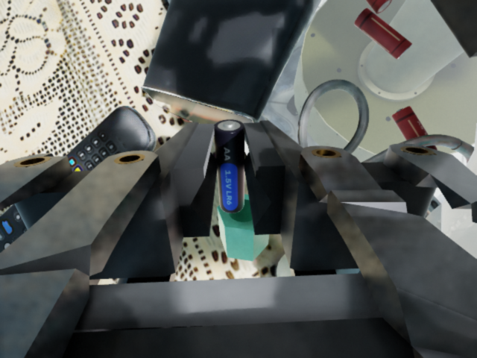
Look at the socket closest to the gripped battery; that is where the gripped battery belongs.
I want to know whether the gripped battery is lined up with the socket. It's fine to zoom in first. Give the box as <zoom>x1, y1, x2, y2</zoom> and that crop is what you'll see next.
<zoom>180, 120, 320, 260</zoom>
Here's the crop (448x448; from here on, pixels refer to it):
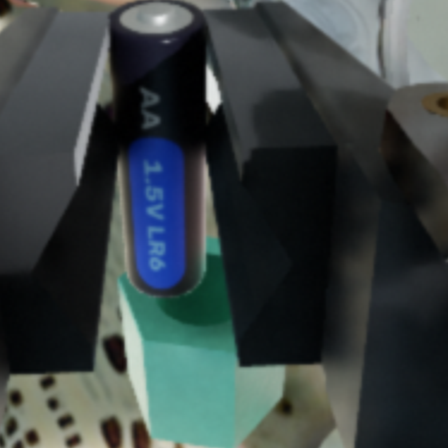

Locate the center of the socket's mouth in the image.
(202, 287)

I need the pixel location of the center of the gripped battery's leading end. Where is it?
(166, 271)

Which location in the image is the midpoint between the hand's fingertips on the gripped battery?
(159, 86)

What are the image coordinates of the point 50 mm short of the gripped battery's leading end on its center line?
(155, 9)

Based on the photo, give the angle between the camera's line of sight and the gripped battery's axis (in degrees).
46 deg

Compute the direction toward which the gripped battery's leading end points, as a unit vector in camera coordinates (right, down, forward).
[0.01, 0.79, 0.61]

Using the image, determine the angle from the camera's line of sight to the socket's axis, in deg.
43 deg

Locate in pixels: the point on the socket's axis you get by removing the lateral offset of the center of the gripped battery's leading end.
(202, 262)

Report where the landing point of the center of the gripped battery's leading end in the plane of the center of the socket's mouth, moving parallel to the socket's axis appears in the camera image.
(167, 296)

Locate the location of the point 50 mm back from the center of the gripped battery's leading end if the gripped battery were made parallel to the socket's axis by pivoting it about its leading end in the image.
(150, 12)

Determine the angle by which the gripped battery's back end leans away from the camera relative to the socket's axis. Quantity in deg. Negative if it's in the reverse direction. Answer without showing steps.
1

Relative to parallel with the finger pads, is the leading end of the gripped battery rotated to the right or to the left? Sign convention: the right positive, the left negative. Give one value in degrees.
0

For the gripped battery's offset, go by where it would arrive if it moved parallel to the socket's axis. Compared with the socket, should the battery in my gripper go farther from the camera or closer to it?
It should go farther from the camera.

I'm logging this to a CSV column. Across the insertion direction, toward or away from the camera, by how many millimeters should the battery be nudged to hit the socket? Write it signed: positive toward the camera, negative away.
-2
